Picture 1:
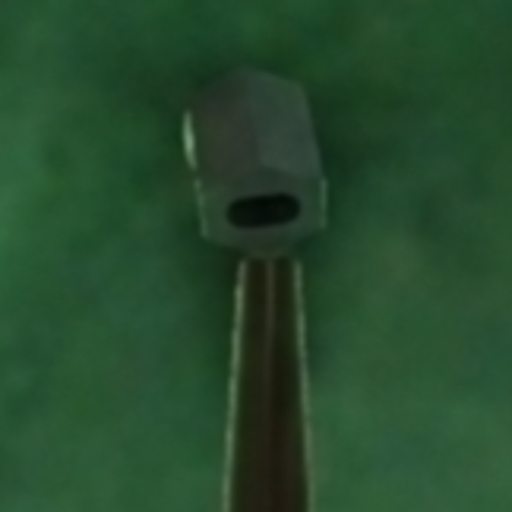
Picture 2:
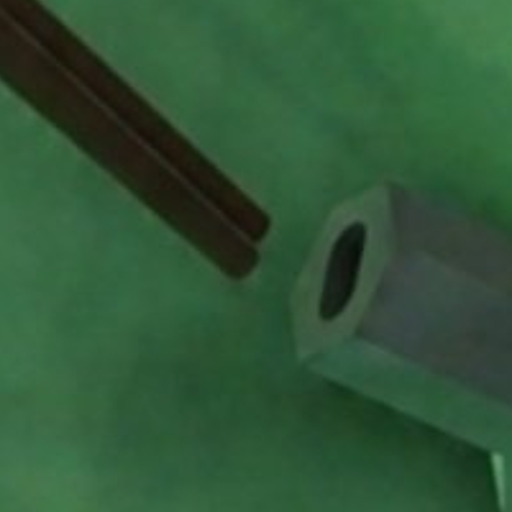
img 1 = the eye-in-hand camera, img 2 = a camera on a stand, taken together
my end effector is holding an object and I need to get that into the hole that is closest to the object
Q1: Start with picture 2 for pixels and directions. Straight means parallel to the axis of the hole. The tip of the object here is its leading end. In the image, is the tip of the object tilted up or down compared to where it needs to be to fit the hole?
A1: down
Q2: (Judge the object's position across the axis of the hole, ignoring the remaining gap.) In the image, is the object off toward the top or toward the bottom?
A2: Bottom
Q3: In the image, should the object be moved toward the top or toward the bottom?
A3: Top
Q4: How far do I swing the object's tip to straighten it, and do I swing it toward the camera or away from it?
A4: 14°, toward the camera
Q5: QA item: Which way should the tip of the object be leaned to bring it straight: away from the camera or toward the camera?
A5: The tip should be leaned 14° toward the camera.
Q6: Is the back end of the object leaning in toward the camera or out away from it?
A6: toward
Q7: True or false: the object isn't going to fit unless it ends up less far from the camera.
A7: True
